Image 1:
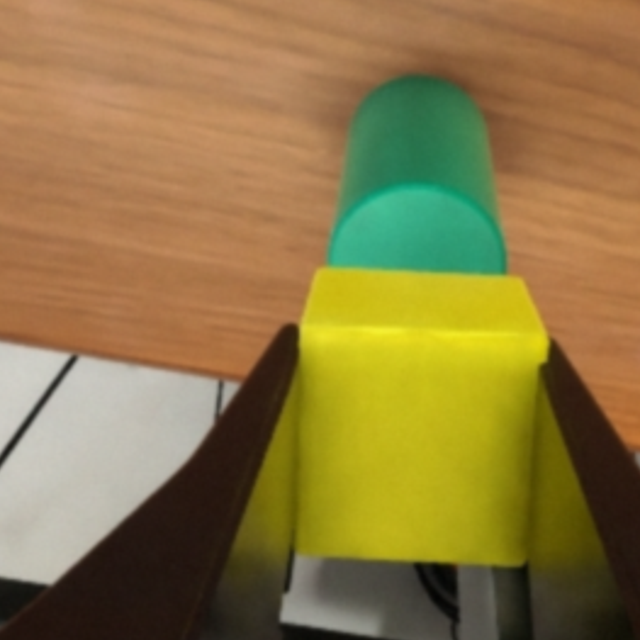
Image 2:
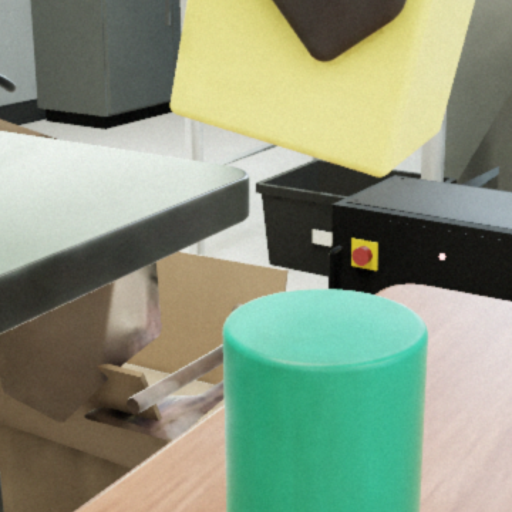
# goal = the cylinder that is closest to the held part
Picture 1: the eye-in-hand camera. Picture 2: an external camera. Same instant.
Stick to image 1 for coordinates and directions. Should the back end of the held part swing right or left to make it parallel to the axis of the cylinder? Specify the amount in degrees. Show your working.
Leading end at [413, 372]
20 mm back along its center line: [413, 425]
If it were straight, that would be at [412, 454]
The difference has a component of 1.0 px right
At about 7.94 px/mm, that's 1.0 / 7.94 = 0.1 mm
Its back end leans asin(0.1 / 20) = 0° that way
=> 0 degrees

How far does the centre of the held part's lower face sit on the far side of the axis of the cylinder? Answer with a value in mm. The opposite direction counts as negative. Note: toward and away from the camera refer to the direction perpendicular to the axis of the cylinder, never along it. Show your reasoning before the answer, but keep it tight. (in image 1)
Image 1: leading end at [413, 372], cylinder at [417, 268]
Image 2: leading end at [310, 125], cylinder at [324, 322]
Let g be the gap along the axis, d the offset away from image 1's camera, and s the offset to the right in image 1
s ≈ -0.2 mm
In image 1 it looks 14.7 mm out along the axis: 0.44 g + 0.9 d = 14.7
In image 2 it looks 26.8 mm out along the axis: 0.92 g + 0.11 d - 0.37 s = 26.8
Solving: g = 28.8 mm, d = 2.3 mm
=> 2.3

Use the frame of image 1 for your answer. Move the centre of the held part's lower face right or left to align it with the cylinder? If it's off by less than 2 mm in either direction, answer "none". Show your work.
Leading end at [413, 372], cylinder at [417, 268]
Gap along the axis ≈ 28.7 mm
Pushed straight on, it lands at [415, 281]
Its miss has a component of 1.5 px left
Scale that way ≈ 6.12 px/mm
Offset = 1.5 / 6.12 = 0.2 mm
=> none

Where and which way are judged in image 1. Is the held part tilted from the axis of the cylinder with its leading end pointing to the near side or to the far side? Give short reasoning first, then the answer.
If it were straight, the held part would be seen about 31° from end-on
It's seen about 19° from end-on
Its back end leans 31 - 19 = 12° to the near side, so its leading end points to the far side
=> Far side
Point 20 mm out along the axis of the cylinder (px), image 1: [416, 328]
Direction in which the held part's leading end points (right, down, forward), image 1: [0.00, -0.30, 0.95]
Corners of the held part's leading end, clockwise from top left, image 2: [164, 113], [253, 81], [441, 136], [384, 181]
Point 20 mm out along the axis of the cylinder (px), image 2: [326, 188]
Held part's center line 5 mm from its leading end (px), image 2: [317, 90]
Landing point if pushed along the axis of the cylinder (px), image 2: [309, 319]
